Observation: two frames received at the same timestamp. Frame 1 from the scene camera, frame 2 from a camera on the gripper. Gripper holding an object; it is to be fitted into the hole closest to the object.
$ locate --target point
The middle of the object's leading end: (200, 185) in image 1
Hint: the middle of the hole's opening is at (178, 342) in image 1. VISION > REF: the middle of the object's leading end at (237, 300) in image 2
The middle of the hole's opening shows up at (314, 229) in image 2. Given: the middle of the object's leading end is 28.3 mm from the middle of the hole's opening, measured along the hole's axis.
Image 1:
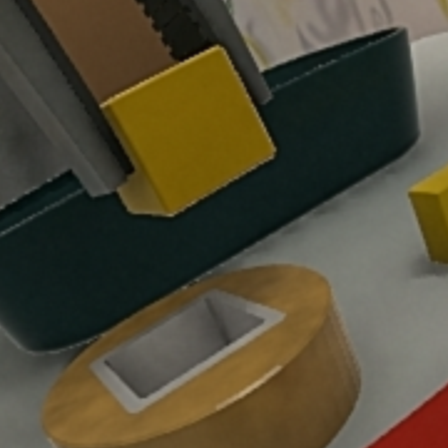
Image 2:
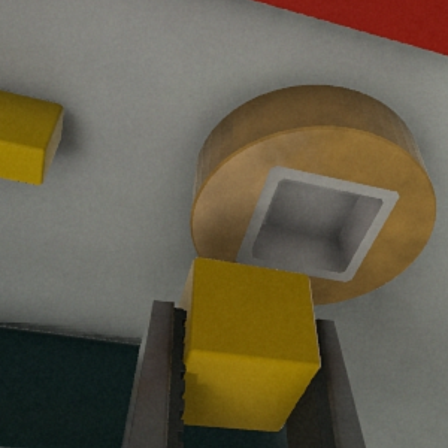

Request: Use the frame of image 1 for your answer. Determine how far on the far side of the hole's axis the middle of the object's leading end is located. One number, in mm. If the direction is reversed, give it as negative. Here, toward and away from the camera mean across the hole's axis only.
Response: +10.0

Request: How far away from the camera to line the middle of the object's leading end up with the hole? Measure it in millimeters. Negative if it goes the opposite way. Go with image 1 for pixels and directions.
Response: -10.0

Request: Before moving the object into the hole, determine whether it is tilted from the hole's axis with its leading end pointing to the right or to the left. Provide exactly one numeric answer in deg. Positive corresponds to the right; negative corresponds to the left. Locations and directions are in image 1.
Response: +1

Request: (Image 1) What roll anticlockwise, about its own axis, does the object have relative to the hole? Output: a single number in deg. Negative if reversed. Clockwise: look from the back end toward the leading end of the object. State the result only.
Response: 0

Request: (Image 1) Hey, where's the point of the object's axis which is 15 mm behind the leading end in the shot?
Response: (169, 128)

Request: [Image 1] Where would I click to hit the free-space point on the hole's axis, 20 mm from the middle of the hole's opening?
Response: (139, 266)

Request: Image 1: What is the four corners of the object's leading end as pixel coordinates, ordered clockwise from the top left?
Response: (129, 215), (223, 160), (280, 154), (170, 218)

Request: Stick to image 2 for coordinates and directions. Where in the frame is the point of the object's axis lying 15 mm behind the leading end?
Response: (238, 351)

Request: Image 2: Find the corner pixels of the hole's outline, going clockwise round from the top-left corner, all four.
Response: (280, 177), (385, 199), (343, 273), (248, 257)

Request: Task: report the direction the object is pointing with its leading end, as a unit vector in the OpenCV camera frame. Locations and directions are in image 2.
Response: [-0.09, -0.66, 0.74]

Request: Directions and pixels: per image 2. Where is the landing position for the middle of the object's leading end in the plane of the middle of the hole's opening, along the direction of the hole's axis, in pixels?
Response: (238, 224)

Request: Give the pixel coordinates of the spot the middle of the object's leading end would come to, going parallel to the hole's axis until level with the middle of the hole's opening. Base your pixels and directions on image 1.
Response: (250, 291)

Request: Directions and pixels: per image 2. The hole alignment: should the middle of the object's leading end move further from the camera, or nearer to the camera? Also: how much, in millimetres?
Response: 4.2 mm further
